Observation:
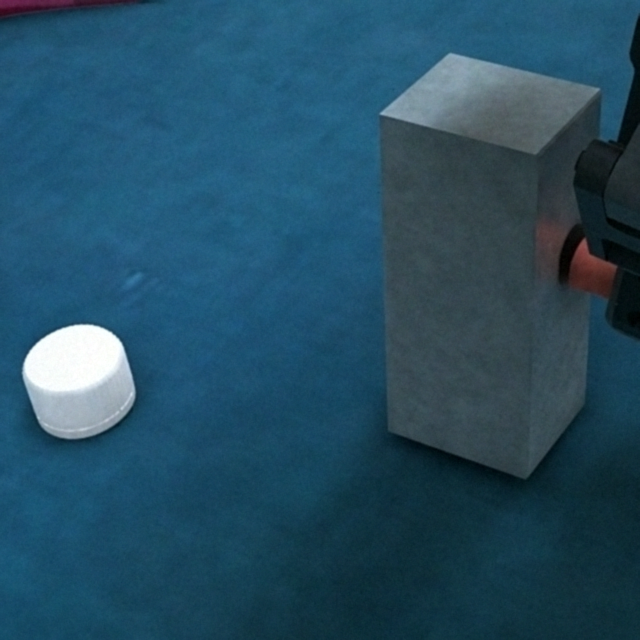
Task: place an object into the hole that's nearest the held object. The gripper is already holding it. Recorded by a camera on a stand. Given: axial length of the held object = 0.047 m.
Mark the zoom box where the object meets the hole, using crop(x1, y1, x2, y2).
crop(500, 190, 640, 330)
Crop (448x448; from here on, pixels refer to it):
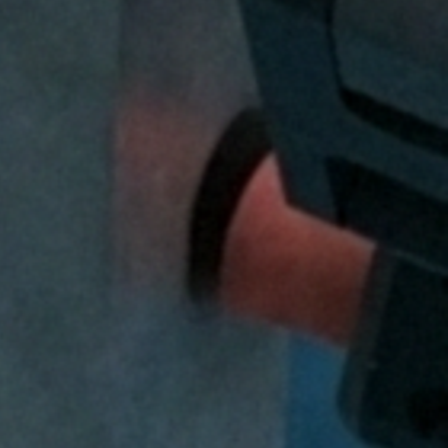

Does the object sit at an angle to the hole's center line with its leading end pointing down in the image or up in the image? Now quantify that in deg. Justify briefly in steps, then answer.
Leading end at (259, 230)
10 mm back along its center line: (363, 266)
If it were straight, that would be at (365, 260)
The difference has a component of 6.3 px down in the image
At about 11.59 px/mm, that's 6.3 / 11.59 = 0.5 mm
Its rear end leans asin(0.5 / 10) = 3° that way, so its leading end points up in the image
=> up, 3°

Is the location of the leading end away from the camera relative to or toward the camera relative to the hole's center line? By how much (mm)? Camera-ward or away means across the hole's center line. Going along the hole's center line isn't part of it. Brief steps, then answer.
Leading end at (259, 230), hole at (232, 204)
Gap along the axis ≈ 2.6 mm
Pushed straight in, it lands at (232, 222)
Its miss has a component of 5.4 px away from the camera
Scale that way ≈ 3.85 px/mm
Offset = 5.4 / 3.85 = 1.4 mm
=> away, 1.4 mm

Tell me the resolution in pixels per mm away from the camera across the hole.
3.9

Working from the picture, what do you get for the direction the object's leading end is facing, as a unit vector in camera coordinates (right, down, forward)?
[-0.84, -0.33, 0.43]

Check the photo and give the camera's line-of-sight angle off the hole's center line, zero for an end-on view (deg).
70°
